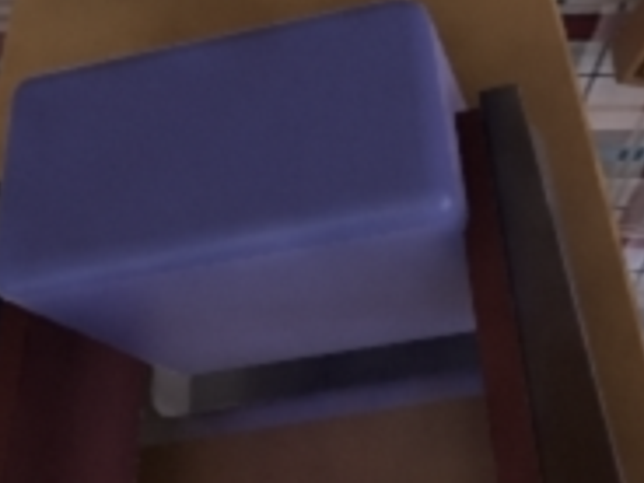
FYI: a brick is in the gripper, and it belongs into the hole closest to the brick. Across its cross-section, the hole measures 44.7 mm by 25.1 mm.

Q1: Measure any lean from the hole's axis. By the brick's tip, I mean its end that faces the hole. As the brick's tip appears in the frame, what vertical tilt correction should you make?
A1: Tip tilted down
